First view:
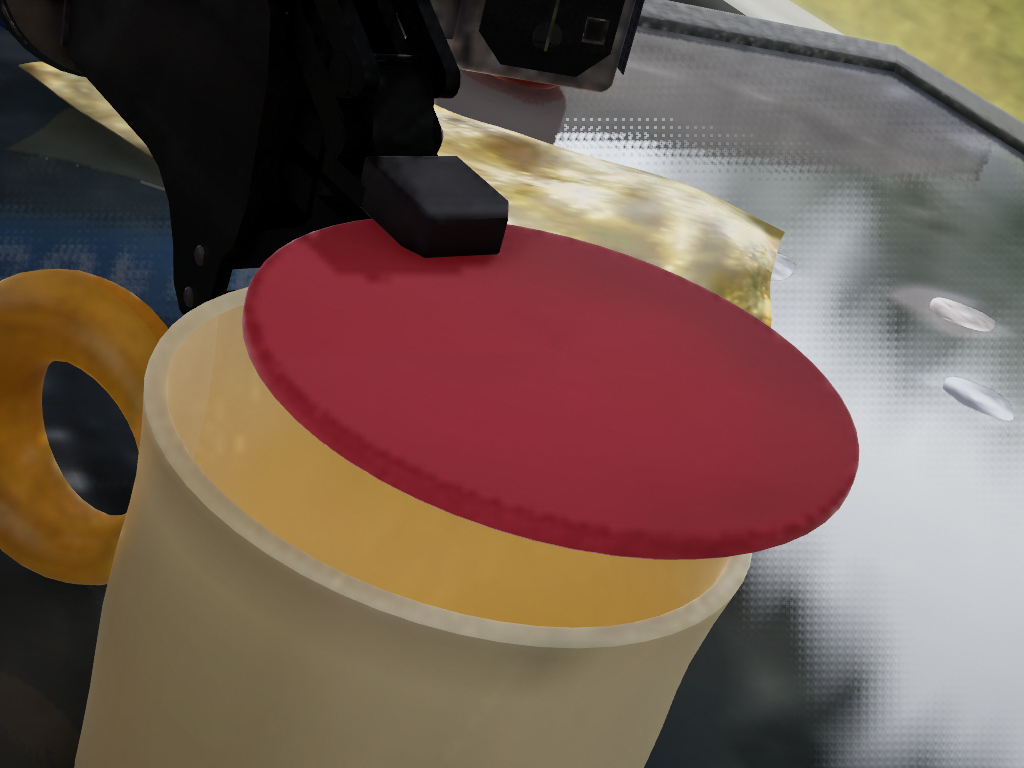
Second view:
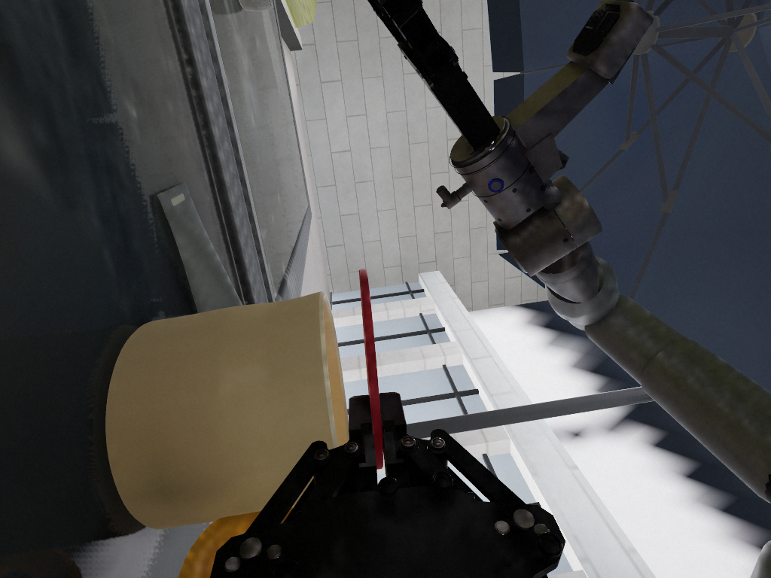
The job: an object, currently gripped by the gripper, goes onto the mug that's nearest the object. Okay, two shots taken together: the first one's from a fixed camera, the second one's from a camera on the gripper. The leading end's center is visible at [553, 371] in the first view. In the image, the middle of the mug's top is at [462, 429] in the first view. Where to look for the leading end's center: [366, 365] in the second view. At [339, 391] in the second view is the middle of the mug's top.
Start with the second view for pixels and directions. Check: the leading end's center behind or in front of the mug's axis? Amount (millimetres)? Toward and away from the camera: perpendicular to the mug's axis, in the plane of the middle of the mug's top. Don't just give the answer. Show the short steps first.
The second view: leading end at [366, 365], mug at [339, 391]
The first view: leading end at [553, 371], mug at [462, 429]
Let g be the gap along the axis, d the offset away from the second view's camera, and s the offset downward in the second view
s ≈ -9.6 mm
In the second view it looks 13.9 mm out along the axis: 1.0 g + 0.06 d = 13.9
In the first view it looks 12.1 mm out along the axis: 0.87 g - 0.49 d - 0.02 s = 12.1
Solving: g = 13.9 mm, d = 0.3 mm
Answer: Behind, 0.3 mm
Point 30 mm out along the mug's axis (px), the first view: [524, 250]
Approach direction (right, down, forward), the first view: [-0.30, 0.84, 0.45]
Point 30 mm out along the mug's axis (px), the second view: [404, 381]
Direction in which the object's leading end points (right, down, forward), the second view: [-0.99, 0.08, -0.06]
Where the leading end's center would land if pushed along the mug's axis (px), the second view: [336, 370]
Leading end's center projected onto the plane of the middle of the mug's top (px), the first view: [523, 450]
